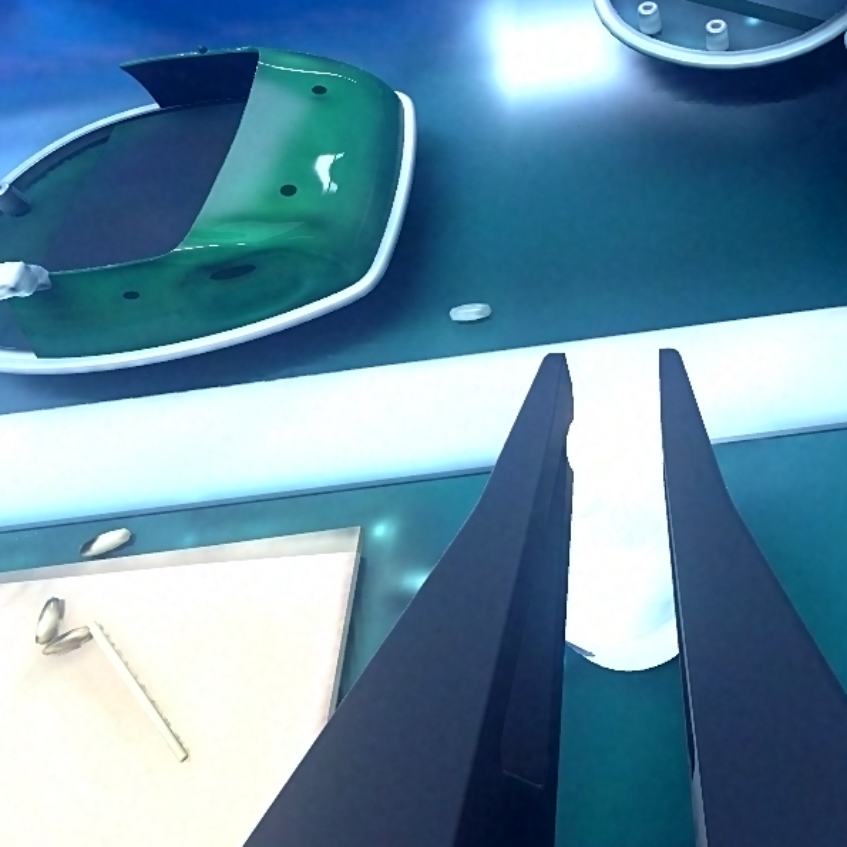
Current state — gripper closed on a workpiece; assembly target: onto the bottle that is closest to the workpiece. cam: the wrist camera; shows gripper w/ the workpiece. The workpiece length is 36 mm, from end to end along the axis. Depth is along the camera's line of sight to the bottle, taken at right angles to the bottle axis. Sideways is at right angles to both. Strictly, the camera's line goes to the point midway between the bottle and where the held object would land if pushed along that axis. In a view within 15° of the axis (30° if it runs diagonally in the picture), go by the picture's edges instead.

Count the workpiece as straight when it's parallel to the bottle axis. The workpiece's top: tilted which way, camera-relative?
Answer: Toward the camera.

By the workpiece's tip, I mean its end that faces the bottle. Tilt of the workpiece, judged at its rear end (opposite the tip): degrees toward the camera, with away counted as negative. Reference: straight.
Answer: 16°
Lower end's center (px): (620, 454)
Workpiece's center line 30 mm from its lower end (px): (606, 431)
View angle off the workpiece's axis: 8°

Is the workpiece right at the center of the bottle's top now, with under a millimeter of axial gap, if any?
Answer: No
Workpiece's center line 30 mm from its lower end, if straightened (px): (590, 380)
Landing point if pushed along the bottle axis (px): (630, 477)
